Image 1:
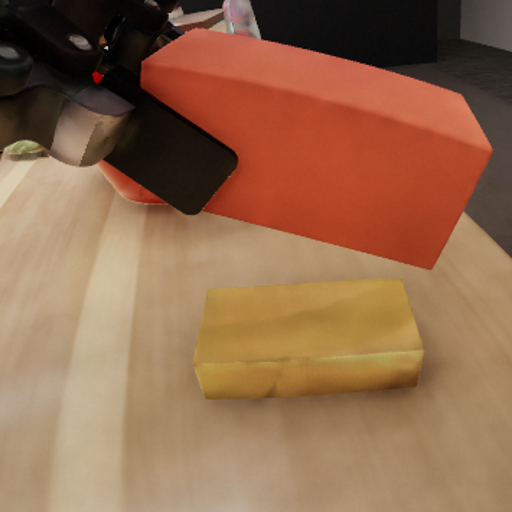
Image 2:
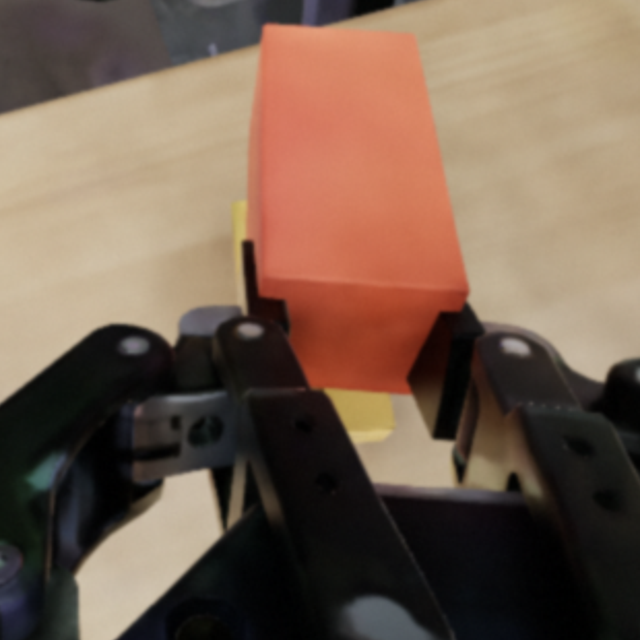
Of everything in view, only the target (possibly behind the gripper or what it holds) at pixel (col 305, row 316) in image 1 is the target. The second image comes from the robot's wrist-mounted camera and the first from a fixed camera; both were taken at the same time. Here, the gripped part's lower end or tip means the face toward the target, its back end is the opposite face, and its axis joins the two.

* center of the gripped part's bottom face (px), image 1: (293, 195)
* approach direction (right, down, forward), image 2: [0.07, 0.47, 0.88]
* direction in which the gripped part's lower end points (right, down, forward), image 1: [-0.19, 0.71, 0.68]
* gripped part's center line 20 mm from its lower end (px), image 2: (335, 189)
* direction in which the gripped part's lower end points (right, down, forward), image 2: [-0.02, 0.70, 0.72]
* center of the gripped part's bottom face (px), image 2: (321, 246)
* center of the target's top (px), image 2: (307, 305)
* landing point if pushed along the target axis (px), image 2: (307, 307)
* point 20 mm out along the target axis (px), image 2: (312, 281)

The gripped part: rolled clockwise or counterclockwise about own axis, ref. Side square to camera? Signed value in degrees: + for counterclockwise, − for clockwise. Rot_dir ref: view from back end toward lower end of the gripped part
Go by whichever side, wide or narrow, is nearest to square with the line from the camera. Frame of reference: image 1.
-1
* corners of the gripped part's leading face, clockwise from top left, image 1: (184, 138), (419, 197), (431, 273), (135, 199)

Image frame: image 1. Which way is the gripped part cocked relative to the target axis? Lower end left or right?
left

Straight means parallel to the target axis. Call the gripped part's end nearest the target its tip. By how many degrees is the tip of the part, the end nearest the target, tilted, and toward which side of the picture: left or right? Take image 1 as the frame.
16° to the left
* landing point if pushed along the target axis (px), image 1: (304, 317)

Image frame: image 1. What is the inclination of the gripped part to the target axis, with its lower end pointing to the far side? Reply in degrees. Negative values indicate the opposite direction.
7

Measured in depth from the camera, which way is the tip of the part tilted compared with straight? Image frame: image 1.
Away from the camera

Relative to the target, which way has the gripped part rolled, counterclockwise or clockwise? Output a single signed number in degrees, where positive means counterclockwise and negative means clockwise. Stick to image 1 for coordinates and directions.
-8

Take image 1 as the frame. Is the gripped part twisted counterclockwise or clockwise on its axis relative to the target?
clockwise
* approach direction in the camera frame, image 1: [0.09, 0.79, 0.60]

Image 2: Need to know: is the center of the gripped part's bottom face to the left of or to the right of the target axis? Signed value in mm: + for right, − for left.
0
